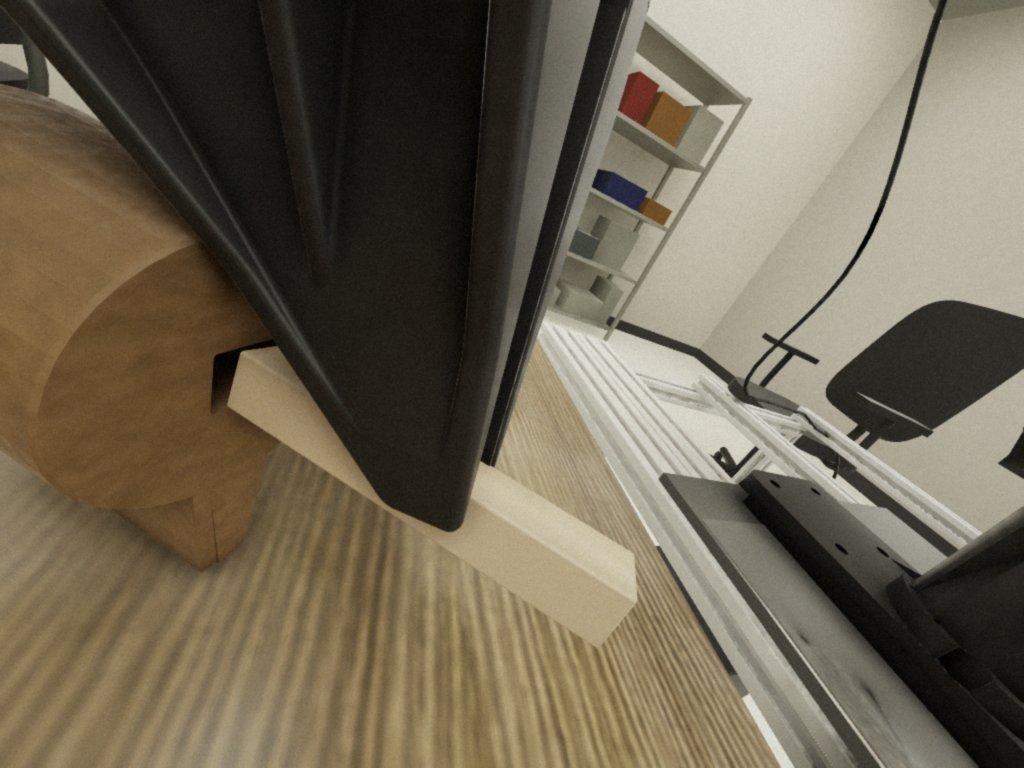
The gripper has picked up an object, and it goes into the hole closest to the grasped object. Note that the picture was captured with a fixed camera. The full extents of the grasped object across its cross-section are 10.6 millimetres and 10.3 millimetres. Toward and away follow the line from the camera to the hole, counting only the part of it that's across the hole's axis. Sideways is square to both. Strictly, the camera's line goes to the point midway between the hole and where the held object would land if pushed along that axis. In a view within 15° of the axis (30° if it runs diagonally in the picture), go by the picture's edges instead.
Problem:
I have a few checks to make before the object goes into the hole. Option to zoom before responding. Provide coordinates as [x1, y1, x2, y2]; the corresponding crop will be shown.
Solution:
[160, 280, 330, 450]
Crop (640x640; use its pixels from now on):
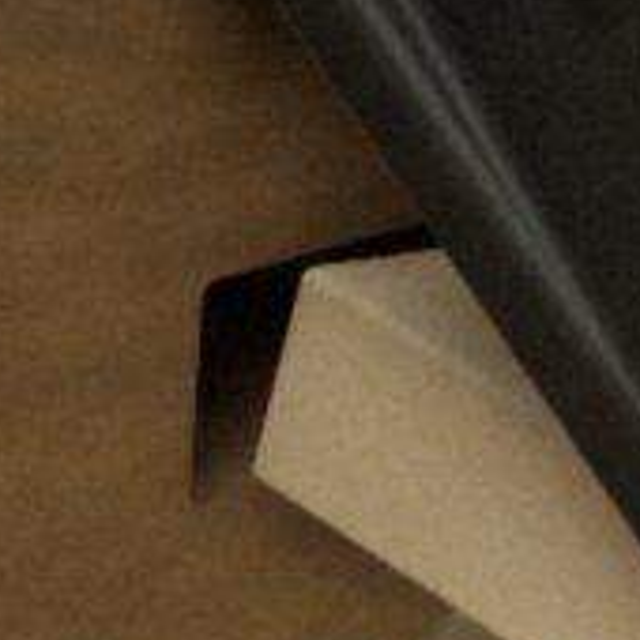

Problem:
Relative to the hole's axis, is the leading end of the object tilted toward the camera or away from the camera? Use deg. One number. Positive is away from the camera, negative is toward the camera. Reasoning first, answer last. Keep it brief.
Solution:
If it were straight, the object would be seen about 55° from end-on
It's seen about 54° from end-on
Its back end leans 55 - 54 = 1° toward the camera, so its leading end points away from the camera
Answer: 1

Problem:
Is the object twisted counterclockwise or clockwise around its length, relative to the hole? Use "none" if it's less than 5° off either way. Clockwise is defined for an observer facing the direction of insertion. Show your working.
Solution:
Across its leading end, its midline runs from (352, 448) to (407, 249)
Matched to the hole, that would run from (367, 442) to (392, 253)
So it's rolled about 8° clockwise
Answer: clockwise

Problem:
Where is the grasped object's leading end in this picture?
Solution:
(379, 351)

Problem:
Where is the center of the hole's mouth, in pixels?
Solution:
(323, 357)

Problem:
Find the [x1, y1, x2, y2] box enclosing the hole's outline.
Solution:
[188, 215, 448, 509]

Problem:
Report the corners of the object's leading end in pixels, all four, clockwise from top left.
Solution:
(299, 265), (500, 236), (444, 421), (245, 478)

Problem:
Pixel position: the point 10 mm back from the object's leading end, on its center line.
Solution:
(555, 462)

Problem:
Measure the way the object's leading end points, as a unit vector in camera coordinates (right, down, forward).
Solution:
[-0.86, -0.50, 0.12]

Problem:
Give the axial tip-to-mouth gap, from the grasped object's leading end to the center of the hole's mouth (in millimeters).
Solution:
2.3 mm

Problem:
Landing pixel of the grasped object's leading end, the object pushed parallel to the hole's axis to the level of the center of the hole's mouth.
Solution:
(339, 326)

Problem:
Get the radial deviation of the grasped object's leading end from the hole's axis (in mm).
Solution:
1.6 mm
